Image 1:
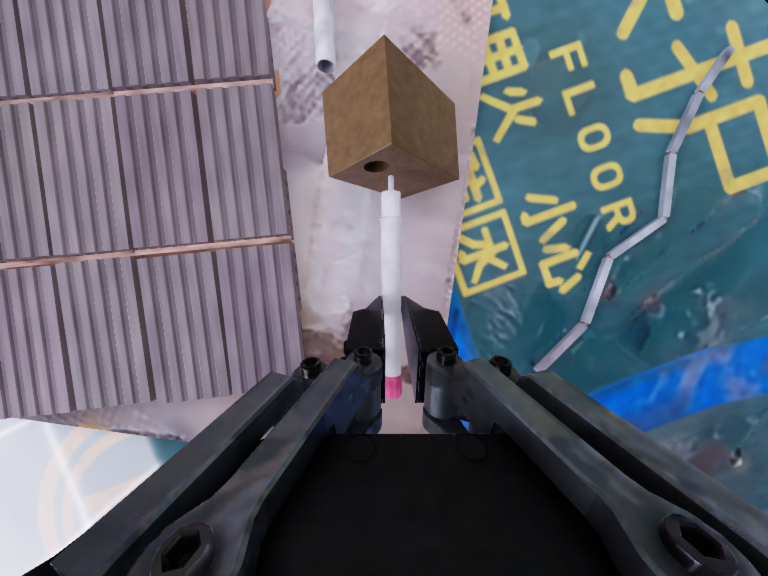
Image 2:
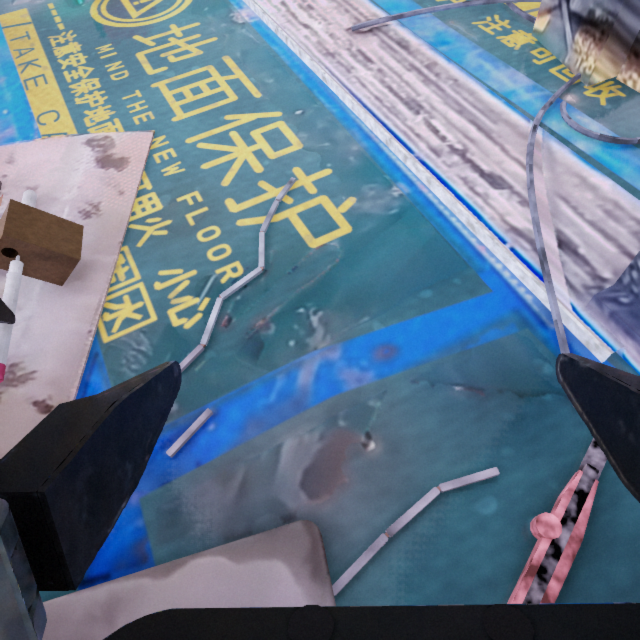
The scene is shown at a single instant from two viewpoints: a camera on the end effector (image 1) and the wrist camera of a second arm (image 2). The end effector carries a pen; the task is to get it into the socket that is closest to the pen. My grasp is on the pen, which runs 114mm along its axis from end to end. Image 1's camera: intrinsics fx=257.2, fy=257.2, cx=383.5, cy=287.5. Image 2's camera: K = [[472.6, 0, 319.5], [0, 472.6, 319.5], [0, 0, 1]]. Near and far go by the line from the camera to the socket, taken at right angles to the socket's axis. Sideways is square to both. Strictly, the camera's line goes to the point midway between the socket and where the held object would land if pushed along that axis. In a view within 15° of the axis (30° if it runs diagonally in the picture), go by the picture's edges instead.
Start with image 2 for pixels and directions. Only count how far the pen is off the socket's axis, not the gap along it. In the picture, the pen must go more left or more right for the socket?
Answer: More left

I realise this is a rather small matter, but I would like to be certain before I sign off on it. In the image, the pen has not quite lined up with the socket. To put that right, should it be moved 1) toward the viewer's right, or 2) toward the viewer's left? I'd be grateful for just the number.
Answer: 2

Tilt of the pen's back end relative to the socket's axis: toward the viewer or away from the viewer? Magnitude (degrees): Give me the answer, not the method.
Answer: 6 degrees away
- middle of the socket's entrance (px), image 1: (376,166)
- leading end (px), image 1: (390,174)
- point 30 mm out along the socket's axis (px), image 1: (380,228)
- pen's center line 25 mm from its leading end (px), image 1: (391,226)
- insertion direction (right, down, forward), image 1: [-0.07, -1.00, -0.04]
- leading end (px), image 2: (18,255)
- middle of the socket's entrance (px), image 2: (9,252)
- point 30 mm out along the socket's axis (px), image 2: (4,279)
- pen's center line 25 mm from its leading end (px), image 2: (13,279)
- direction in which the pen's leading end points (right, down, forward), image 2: [-0.15, -0.86, 0.48]
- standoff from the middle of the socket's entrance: 4 mm
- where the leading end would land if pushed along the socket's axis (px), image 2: (19,252)
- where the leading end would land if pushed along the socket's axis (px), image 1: (390,167)
